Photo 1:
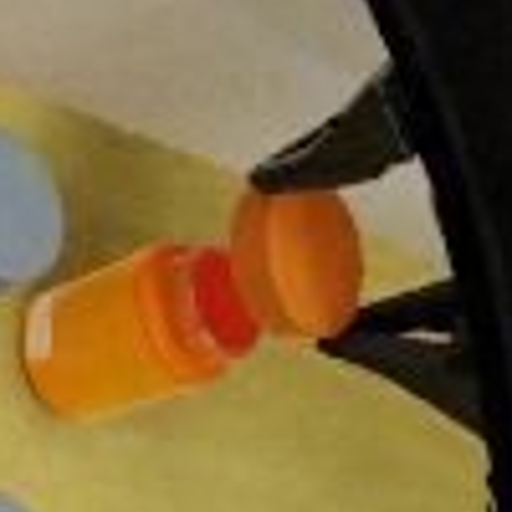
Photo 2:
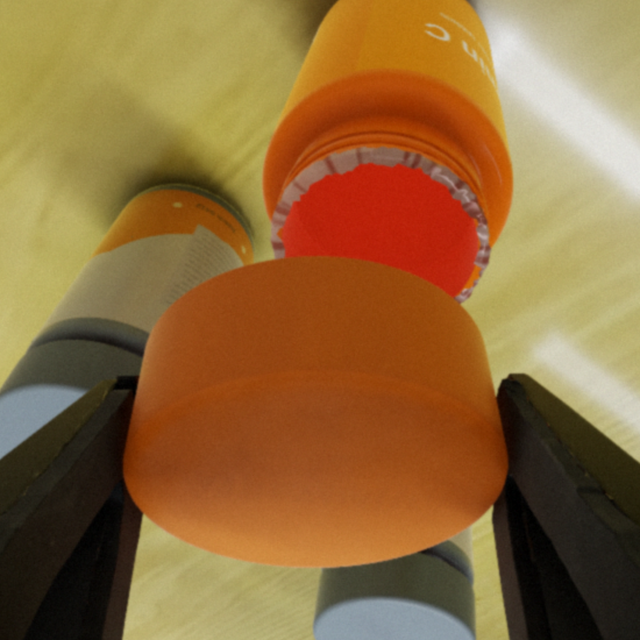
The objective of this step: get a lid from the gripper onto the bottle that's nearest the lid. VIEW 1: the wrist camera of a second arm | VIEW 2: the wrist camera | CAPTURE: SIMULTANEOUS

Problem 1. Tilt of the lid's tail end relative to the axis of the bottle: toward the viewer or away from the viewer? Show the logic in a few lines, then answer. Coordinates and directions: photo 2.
Leading end at (316, 376)
10 mm back along its center line: (316, 435)
If it were straight, that would be at (306, 428)
The difference has a component of 6.1 px away from the viewer
At about 4.79 px/mm, that's 6.1 / 4.79 = 1.3 mm
Its tail end leans asin(1.3 / 10) = 7° that way, so its leading end points toward the viewer
Answer: Away

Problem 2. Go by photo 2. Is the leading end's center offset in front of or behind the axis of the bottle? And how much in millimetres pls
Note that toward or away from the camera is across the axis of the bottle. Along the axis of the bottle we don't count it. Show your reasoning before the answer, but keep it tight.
Photo 2: leading end at (316, 376), bottle at (378, 249)
Photo 1: leading end at (279, 259), bottle at (226, 299)
Let g be the gap along the axis, d the offset away from photo 2's camera, and s the offset to the right in photo 2
s ≈ -6.9 mm
In photo 2 it looks 19.9 mm out along the axis: 0.57 g + 0.82 d + 0.04 s = 19.9
In photo 1 it looks 22.4 mm out along the axis: 0.77 g - 0.63 d + 0.12 s = 22.4
Solving: g = 32.1 mm, d = 2.3 mm
Answer: Behind, 2.3 mm

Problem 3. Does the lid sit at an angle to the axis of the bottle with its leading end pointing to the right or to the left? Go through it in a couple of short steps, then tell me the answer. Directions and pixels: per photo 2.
Leading end at (316, 376)
10 mm back along its center line: (316, 435)
If it were straight, that would be at (306, 428)
The difference has a component of 11.1 px to the right
At about 7.25 px/mm, that's 11.1 / 7.25 = 1.5 mm
Its tail end leans asin(1.5 / 10) = 9° that way, so its leading end points to the left
Answer: Left
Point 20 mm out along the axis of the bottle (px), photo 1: (266, 285)
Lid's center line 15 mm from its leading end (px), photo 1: (311, 255)
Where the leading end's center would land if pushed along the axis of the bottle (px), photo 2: (340, 253)
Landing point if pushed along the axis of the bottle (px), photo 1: (214, 283)

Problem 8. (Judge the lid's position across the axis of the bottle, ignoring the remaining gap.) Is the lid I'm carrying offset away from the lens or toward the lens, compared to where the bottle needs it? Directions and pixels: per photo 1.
It's offset toward the lens.

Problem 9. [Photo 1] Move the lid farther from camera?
Yes
